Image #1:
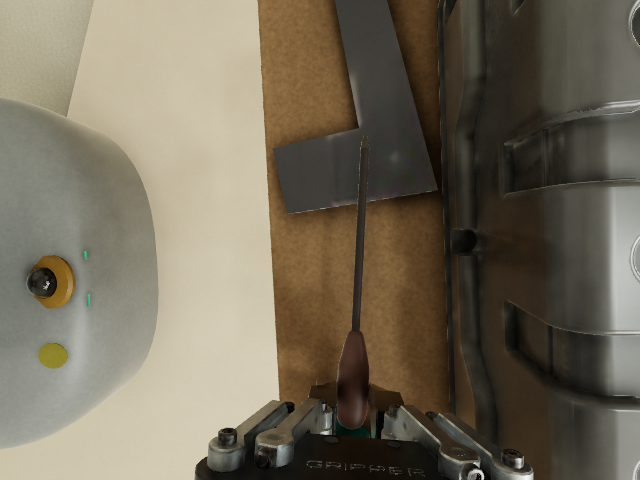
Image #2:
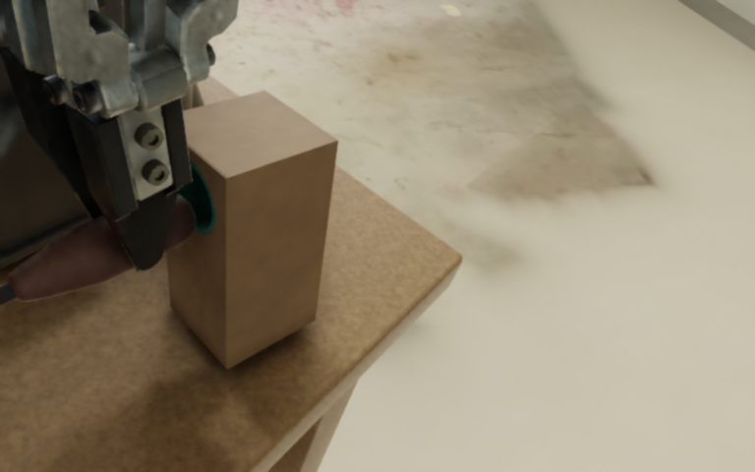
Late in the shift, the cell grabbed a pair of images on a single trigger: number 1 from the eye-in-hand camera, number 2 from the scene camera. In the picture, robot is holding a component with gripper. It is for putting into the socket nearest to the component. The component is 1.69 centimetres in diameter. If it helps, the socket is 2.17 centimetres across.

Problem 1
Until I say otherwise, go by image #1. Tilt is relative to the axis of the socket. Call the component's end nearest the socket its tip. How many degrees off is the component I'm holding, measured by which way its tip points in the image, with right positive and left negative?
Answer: 5°
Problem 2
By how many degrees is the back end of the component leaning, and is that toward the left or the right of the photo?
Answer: 5°, toward the left.
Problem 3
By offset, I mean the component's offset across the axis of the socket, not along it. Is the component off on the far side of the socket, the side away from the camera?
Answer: Yes
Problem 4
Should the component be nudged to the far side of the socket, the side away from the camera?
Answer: No
